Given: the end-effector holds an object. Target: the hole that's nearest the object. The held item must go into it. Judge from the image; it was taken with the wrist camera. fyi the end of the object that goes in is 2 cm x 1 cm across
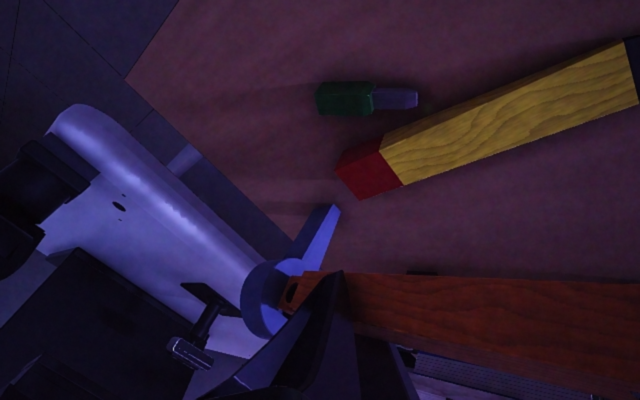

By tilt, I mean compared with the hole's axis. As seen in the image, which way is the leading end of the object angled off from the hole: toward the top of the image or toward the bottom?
top
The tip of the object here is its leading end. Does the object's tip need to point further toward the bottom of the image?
Yes
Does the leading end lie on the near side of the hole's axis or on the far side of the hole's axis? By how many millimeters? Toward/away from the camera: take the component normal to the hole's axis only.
5.9 mm to the near side
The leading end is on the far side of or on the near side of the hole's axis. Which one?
near side
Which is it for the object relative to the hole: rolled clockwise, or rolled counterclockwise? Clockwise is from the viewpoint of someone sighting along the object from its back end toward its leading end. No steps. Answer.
counterclockwise
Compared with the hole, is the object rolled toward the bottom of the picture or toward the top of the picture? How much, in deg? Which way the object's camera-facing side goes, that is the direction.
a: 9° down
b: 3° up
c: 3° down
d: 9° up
a
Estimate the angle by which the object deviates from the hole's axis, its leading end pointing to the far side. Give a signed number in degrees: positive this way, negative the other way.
7
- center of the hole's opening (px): (294, 299)
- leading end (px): (289, 294)
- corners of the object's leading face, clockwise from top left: (289, 276), (301, 282), (288, 313), (276, 307)
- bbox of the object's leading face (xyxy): [276, 276, 301, 313]
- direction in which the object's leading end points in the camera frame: [-0.59, 0.15, 0.79]
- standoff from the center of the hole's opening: 1.9 mm
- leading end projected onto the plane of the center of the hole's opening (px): (287, 294)
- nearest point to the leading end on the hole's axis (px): (296, 299)
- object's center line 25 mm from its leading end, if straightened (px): (318, 294)
